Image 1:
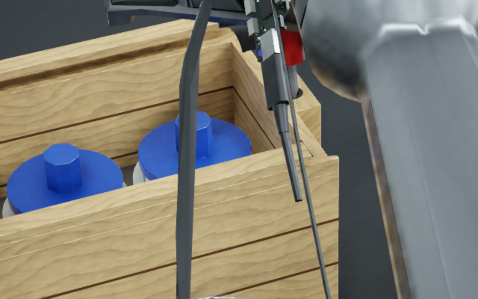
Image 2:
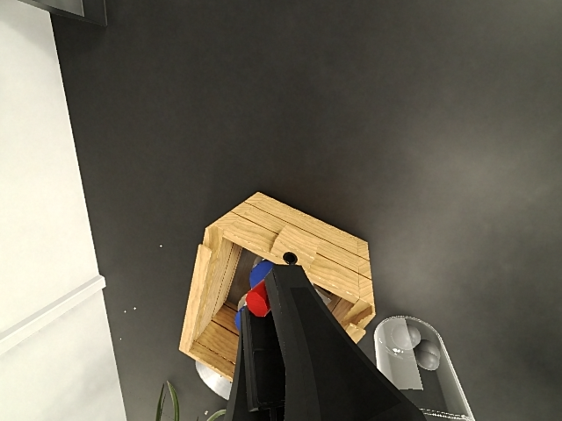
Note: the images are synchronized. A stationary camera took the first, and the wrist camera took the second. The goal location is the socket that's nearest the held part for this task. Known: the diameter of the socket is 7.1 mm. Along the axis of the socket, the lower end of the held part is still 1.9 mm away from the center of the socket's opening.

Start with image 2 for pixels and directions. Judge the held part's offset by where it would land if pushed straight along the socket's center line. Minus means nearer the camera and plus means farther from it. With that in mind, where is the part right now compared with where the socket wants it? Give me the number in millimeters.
+2.0 mm

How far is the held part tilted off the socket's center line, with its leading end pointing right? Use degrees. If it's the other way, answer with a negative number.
15

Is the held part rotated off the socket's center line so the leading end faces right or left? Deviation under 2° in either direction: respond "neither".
Right
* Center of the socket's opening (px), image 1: (291, 92)
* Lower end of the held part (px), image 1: (293, 97)
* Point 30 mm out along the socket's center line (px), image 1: (290, 39)
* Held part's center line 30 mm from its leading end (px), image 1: (286, 37)
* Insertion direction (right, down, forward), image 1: [0.03, 0.80, 0.59]
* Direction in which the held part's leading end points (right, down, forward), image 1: [0.12, 0.92, 0.37]
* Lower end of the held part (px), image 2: (296, 265)
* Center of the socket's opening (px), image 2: (290, 258)
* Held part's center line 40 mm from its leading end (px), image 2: (262, 298)
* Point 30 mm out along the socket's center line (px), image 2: (276, 287)
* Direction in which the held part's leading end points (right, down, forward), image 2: [0.53, -0.23, 0.82]
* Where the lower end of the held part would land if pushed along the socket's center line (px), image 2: (297, 264)
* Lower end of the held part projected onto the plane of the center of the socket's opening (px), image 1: (293, 100)

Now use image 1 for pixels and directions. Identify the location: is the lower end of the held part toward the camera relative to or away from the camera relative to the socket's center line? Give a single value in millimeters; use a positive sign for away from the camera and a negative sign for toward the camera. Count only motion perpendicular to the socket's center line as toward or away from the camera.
-6.6

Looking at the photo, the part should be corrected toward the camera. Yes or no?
No
